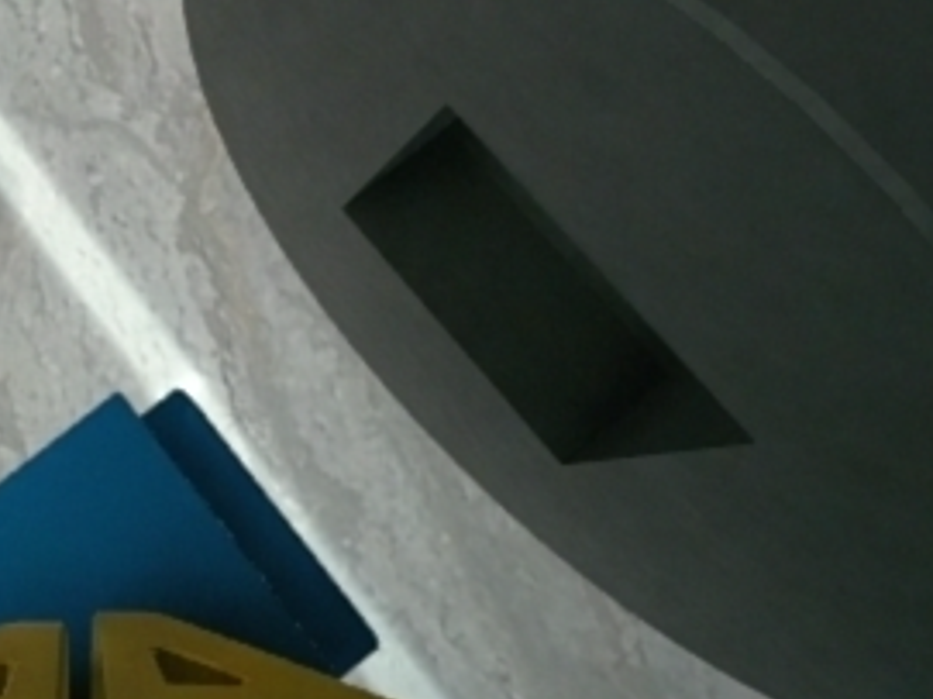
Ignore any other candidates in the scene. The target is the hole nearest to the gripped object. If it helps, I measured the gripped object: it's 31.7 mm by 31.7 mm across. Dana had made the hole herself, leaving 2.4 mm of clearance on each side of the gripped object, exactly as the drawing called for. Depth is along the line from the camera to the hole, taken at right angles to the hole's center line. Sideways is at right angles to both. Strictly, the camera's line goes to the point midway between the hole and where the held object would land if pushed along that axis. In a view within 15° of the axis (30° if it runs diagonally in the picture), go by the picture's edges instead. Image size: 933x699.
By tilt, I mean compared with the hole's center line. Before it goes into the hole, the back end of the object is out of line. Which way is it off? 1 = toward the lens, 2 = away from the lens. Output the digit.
2
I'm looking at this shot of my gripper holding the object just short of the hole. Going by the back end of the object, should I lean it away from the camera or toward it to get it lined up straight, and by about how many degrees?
Toward the camera, 6°
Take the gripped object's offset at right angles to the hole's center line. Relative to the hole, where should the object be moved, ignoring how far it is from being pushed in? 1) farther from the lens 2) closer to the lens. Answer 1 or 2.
1
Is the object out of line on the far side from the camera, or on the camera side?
On the camera side, 2 mm.
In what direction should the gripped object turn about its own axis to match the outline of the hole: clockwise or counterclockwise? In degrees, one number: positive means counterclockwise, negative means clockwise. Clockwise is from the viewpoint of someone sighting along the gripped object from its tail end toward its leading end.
-1
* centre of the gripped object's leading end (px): (264, 506)
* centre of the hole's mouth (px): (510, 304)
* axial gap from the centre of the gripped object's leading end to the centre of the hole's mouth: 32 mm
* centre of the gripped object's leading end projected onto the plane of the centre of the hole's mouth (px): (516, 300)
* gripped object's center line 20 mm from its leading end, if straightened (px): (95, 645)
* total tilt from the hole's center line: 6 degrees
